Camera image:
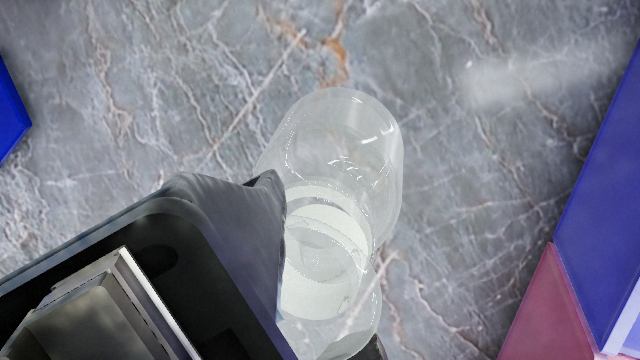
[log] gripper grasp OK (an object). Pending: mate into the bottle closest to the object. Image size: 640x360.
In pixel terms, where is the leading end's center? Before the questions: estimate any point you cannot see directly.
[323, 245]
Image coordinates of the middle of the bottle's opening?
[311, 241]
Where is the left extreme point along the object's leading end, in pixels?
[280, 229]
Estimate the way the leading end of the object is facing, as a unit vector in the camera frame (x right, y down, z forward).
[0.27, -0.41, 0.87]
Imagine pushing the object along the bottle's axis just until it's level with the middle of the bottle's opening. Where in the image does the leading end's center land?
[328, 226]
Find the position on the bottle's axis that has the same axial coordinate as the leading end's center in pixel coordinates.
[305, 260]
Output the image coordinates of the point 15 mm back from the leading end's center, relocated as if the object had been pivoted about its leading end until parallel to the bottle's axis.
[315, 273]
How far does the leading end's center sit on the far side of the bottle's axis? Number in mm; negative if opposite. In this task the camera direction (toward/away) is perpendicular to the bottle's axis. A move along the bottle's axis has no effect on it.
-5.4
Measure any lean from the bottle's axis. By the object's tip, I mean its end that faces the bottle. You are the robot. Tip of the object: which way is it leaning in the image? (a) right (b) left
a
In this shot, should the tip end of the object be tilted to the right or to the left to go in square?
It should be tilted to the left.
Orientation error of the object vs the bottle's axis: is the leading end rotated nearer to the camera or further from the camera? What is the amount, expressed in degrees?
Nearer, 6°
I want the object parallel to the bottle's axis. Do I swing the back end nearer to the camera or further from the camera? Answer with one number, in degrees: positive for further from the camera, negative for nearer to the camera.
-6
